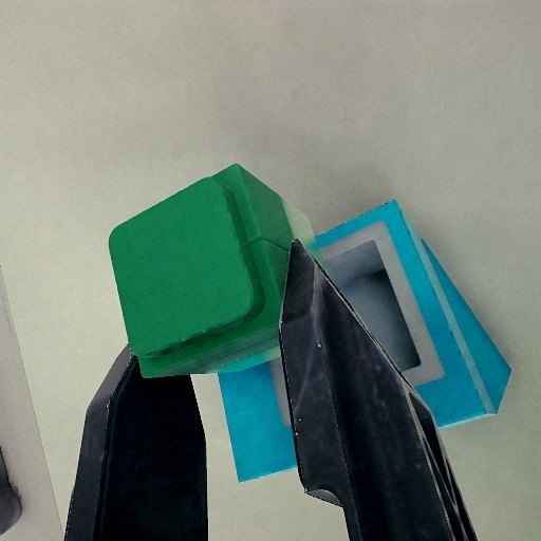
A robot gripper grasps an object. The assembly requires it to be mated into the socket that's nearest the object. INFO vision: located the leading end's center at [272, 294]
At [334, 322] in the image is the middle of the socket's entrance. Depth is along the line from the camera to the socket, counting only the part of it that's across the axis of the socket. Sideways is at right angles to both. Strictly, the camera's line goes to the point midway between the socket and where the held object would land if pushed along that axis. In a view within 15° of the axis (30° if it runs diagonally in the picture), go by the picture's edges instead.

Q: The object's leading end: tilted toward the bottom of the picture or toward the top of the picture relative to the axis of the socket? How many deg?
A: 4° up

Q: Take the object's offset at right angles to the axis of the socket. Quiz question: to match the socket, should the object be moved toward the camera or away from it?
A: Toward it

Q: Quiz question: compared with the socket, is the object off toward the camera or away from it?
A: Away from it

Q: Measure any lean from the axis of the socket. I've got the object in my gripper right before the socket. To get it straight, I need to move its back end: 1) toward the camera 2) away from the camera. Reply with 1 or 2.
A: 2

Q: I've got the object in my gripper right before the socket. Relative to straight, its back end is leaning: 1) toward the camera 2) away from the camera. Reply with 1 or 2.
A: 1
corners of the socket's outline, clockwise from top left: [263, 288], [373, 238], [422, 364], [293, 407]
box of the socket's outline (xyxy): [263, 238, 422, 407]
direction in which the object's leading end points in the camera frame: [0.41, 0.16, 0.90]
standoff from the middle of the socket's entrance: 19 mm
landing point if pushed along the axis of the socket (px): [303, 308]
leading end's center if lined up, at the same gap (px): [306, 309]
